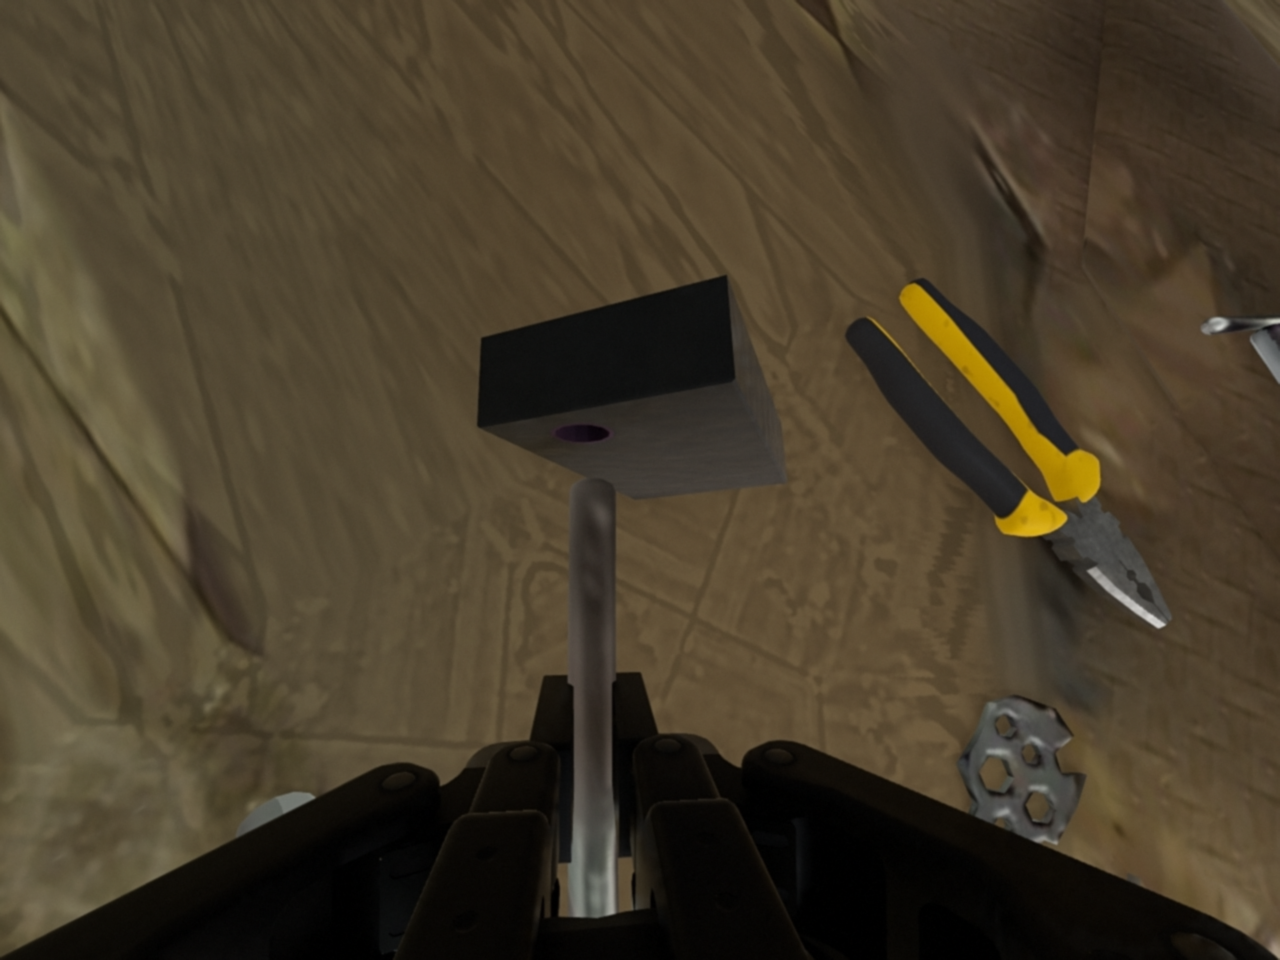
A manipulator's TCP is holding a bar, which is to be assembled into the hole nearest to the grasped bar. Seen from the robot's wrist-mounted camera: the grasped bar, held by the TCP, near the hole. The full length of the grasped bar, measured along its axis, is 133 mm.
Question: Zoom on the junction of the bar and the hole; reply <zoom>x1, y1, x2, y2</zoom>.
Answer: <zoom>450, 320, 770, 640</zoom>
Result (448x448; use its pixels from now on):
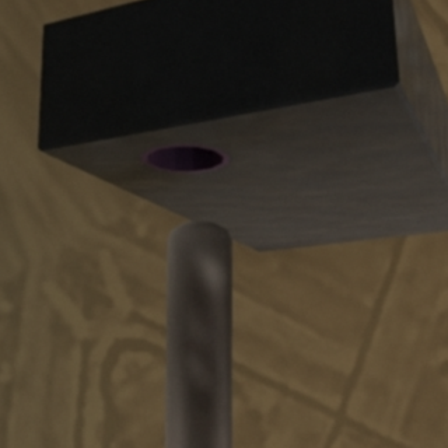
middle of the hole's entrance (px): (185, 159)
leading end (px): (199, 220)
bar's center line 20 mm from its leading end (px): (199, 328)
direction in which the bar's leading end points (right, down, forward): [-0.02, -0.99, 0.12]
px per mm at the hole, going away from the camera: 1.7
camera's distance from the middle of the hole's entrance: 13.5 cm
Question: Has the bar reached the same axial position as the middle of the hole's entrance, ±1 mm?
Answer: no
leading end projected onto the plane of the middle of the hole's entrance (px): (198, 163)
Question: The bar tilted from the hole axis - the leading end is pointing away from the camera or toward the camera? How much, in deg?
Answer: 7° toward
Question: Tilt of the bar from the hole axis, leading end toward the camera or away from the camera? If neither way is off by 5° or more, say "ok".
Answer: toward
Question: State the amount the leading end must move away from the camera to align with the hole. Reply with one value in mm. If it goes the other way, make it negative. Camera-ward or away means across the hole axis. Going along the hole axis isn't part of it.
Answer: -3
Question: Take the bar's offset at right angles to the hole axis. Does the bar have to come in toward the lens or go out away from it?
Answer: in
